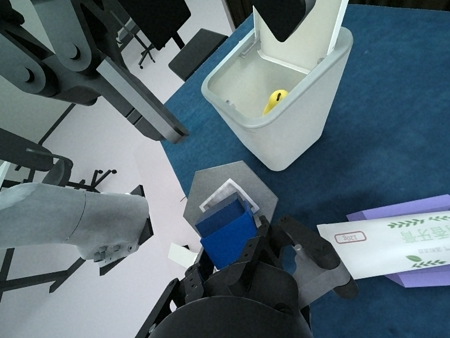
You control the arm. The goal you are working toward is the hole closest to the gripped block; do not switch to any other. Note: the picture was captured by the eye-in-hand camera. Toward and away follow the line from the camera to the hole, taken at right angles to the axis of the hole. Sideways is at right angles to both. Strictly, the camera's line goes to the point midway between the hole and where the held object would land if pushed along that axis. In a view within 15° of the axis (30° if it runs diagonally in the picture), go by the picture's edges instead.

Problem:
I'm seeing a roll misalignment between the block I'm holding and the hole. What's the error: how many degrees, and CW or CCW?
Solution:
10° CW

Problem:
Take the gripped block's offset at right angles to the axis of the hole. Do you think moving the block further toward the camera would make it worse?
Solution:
No

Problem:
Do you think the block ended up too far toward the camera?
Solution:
No

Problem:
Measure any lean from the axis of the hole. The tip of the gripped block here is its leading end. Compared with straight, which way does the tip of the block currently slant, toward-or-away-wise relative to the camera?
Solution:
Away from the camera

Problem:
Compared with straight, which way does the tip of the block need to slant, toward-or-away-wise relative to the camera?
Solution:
Toward the camera
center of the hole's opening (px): [227, 208]
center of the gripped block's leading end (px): [230, 216]
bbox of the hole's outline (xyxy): [201, 181, 255, 234]
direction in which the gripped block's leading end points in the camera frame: [0.08, -0.01, 1.00]
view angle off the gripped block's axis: 19°
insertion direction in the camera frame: [0.17, -0.03, 0.99]

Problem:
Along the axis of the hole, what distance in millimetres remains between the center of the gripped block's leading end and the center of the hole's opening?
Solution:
Can't tell exactly from this far: roughly 0 to 21 mm. A closer look would help.
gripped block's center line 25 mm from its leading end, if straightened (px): [228, 222]
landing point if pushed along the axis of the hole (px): [231, 213]
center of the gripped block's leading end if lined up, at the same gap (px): [226, 211]
